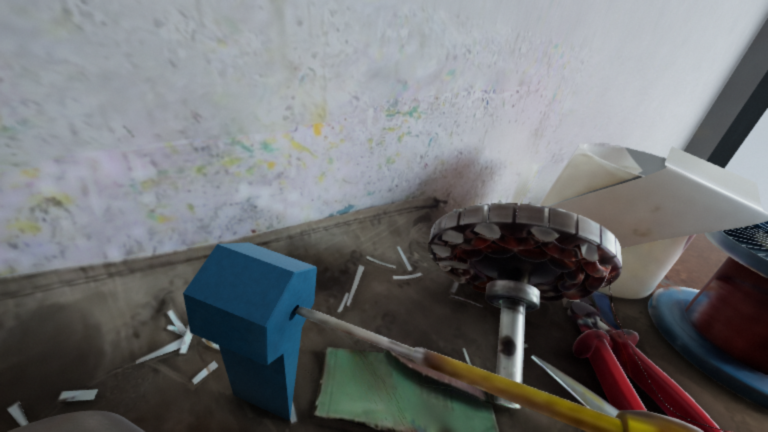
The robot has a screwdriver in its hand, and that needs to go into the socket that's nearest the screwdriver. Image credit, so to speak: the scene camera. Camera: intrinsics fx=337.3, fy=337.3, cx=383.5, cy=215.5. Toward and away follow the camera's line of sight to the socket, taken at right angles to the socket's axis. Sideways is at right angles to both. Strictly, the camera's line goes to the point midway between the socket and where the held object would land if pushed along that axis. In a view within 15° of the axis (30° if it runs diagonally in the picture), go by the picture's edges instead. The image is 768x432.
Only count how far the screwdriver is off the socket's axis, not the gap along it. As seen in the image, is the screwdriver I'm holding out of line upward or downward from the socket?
upward

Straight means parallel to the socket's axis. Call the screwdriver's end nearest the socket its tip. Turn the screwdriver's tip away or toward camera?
toward

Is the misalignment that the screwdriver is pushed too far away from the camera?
No

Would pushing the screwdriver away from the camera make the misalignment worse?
No

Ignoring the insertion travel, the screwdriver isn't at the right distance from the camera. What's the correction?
Move it farther from the camera.
